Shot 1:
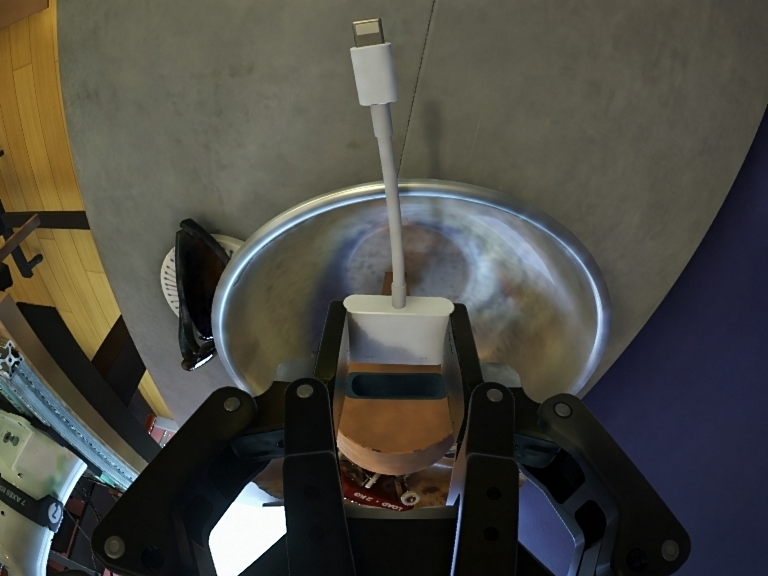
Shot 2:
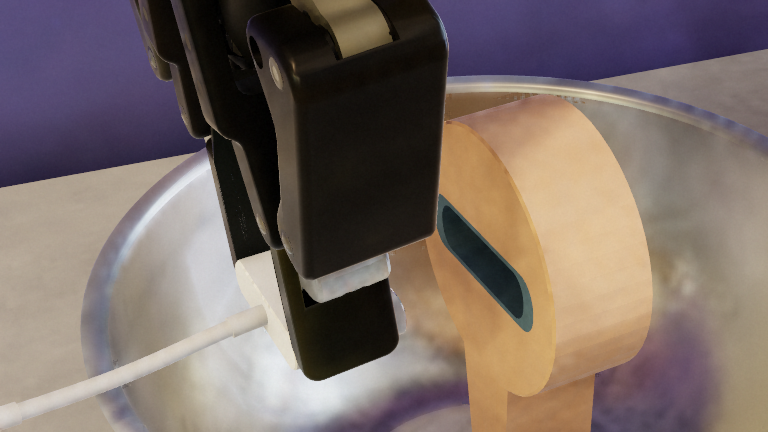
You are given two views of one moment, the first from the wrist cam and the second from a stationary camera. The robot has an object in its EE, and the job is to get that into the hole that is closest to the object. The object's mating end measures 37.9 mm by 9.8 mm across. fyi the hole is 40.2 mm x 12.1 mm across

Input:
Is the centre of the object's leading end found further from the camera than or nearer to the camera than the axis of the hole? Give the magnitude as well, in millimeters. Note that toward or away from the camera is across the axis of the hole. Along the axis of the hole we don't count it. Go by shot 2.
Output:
3.4 mm nearer

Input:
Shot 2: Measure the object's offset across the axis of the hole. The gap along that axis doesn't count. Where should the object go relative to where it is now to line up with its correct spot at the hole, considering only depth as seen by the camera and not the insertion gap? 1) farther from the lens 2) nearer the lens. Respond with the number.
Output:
1

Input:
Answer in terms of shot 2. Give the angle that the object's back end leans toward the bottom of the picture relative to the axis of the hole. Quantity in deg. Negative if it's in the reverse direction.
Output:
-1

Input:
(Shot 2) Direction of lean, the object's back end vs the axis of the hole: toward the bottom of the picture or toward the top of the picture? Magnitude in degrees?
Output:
1° up

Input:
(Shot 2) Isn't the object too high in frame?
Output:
Yes

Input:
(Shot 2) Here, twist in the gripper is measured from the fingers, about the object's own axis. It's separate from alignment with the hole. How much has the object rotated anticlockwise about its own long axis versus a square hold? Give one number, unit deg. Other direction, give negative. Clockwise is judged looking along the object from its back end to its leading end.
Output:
-1

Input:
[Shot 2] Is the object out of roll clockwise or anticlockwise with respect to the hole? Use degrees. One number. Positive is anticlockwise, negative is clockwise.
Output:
-1
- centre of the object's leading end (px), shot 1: [396, 356]
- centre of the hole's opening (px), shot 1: [395, 385]
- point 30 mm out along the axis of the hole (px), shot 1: [397, 342]
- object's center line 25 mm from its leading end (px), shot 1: [398, 311]
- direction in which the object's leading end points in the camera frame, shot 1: [-0.01, 0.75, 0.66]
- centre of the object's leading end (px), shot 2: [374, 277]
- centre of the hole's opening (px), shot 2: [481, 260]
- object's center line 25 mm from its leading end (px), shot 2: [271, 307]
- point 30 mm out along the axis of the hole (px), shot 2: [364, 297]
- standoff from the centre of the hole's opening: 27.4 mm
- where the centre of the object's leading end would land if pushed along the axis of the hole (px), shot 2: [481, 243]
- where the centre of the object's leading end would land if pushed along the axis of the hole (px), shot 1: [394, 394]

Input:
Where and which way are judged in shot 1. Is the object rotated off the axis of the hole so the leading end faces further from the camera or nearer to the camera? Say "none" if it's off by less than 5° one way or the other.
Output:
none

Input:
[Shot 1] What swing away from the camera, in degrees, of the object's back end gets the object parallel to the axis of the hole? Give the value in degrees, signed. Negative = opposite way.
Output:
1
